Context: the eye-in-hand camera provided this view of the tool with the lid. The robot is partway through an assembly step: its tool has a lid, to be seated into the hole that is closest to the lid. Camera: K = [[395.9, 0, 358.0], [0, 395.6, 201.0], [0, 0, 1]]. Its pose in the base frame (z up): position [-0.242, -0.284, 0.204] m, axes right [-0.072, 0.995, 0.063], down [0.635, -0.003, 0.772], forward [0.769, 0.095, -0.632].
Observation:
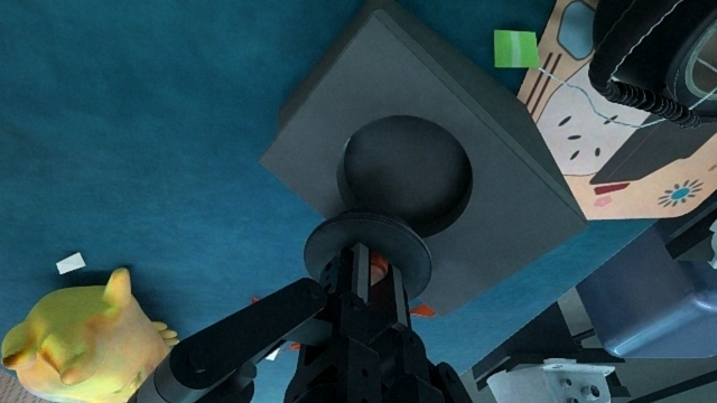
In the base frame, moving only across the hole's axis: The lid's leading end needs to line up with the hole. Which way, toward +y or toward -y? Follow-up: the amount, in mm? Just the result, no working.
+y, 11.2 mm
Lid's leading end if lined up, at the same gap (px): [399, 190]
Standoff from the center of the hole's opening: 9.5 mm

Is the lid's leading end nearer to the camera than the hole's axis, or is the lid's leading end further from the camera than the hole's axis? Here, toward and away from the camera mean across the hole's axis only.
Further

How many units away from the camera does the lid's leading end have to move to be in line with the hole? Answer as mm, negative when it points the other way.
-34.7
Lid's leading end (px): [370, 245]

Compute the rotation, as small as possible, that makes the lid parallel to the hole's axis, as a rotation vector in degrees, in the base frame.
[4, -8, -1]
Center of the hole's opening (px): [402, 182]
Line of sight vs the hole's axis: 25.8°
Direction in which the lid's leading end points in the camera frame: [0.17, -0.59, 0.79]
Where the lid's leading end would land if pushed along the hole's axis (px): [374, 235]

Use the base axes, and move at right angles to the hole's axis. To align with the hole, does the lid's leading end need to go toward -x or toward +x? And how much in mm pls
-x, 32.0 mm

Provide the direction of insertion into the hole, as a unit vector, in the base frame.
[0.35, 0.30, -0.88]
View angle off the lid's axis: 43.8°

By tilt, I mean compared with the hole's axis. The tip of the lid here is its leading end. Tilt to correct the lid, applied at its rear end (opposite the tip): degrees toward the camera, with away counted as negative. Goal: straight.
7.8°

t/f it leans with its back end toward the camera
false

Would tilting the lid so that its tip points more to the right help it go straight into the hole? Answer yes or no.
yes

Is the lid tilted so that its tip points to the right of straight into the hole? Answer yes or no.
no
